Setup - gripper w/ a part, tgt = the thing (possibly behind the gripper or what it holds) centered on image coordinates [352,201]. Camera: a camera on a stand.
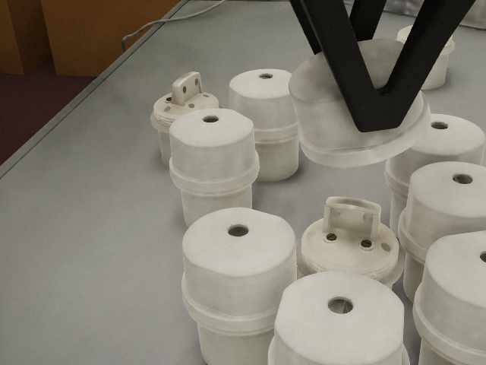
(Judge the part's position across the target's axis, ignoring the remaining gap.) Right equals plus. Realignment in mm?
-3 mm

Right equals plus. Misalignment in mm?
3 mm

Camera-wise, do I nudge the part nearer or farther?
farther

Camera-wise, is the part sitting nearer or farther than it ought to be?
nearer

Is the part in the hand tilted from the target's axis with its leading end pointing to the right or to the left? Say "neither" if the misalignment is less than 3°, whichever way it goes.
Right

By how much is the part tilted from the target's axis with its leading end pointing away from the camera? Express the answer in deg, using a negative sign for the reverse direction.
+5

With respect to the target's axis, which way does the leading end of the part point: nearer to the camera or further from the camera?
Further

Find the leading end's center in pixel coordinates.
(364, 128)

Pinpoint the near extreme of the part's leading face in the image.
(363, 166)

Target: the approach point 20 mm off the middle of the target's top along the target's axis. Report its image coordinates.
(355, 160)

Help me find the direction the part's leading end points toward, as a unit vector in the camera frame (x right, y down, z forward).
[0.32, 0.79, 0.53]

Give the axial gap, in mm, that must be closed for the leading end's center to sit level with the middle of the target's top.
39 mm

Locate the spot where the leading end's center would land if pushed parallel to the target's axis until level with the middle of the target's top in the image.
(358, 213)
